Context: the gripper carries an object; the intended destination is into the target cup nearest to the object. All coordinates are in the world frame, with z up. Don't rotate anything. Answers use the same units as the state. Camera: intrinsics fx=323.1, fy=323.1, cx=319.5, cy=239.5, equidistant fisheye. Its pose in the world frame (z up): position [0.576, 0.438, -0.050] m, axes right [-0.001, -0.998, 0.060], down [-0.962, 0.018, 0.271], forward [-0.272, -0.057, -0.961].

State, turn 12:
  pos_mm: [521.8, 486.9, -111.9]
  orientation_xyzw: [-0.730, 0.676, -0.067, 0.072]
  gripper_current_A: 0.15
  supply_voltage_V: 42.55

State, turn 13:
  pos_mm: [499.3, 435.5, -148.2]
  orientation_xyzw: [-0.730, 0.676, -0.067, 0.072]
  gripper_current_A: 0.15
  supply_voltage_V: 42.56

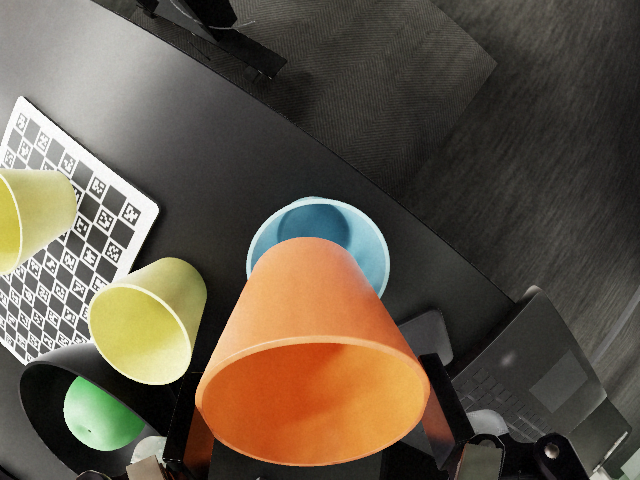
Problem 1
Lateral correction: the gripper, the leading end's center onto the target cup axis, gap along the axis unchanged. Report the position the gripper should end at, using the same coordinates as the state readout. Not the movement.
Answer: [504.6, 428.5, -148.2]
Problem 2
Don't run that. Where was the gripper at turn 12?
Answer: [521.8, 486.9, -111.9]
